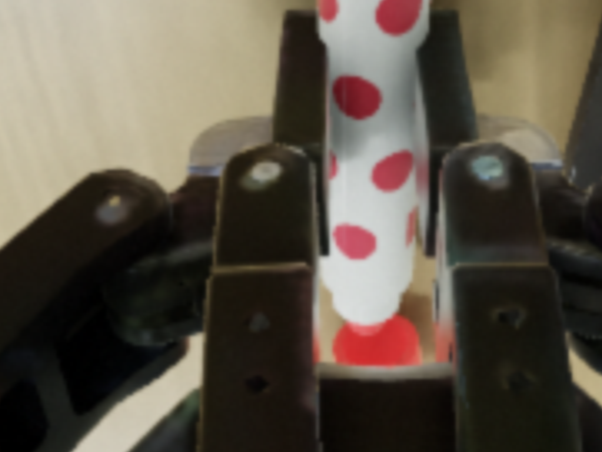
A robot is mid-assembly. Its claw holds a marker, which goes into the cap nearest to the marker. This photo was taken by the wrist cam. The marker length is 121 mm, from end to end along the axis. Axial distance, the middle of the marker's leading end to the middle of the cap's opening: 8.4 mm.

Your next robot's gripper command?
Tilt the marker's tail end 9° to the left, pivoting on its leading end. Shift the marker 1.2 mm to the right and 2.7 mm further from the camera. Then slide it straight in.
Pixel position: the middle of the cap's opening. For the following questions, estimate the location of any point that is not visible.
(375, 343)
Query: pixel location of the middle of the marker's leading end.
(365, 326)
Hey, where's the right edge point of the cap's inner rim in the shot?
(408, 336)
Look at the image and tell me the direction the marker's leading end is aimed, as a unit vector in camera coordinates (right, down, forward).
[-0.03, 0.75, 0.67]
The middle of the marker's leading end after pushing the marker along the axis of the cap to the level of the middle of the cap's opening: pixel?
(371, 354)
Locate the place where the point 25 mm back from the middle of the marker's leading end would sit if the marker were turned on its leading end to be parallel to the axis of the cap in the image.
(346, 233)
